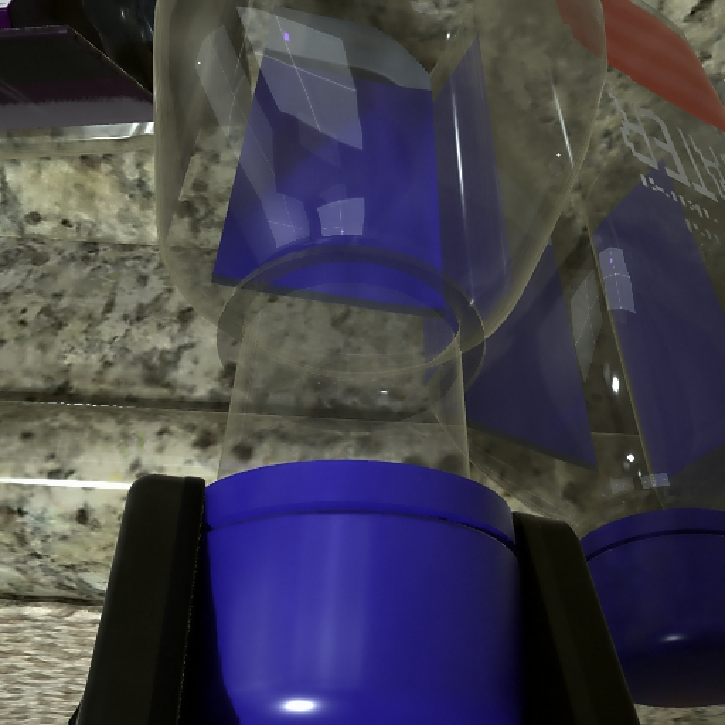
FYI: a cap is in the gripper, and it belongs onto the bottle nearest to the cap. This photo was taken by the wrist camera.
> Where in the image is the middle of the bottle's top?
(344, 491)

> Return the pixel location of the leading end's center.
(350, 523)

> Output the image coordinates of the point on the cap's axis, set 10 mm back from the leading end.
(348, 631)

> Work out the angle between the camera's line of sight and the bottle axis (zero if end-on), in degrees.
58.9

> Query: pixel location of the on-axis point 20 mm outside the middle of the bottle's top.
(333, 695)

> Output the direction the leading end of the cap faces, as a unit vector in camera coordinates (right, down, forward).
[0.01, -0.86, 0.51]

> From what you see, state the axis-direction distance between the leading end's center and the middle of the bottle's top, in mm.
5

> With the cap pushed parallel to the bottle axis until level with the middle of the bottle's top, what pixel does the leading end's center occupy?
(352, 480)

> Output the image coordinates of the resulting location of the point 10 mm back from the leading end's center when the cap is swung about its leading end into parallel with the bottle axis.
(345, 625)

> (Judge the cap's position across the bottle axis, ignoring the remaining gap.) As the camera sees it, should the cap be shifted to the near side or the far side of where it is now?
the far side

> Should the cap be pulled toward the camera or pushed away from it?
pushed

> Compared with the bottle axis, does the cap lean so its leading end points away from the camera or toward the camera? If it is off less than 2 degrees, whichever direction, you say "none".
Toward

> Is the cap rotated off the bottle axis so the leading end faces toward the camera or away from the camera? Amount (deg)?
10.1 degrees toward

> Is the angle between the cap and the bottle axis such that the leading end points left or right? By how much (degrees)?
1.5 degrees left
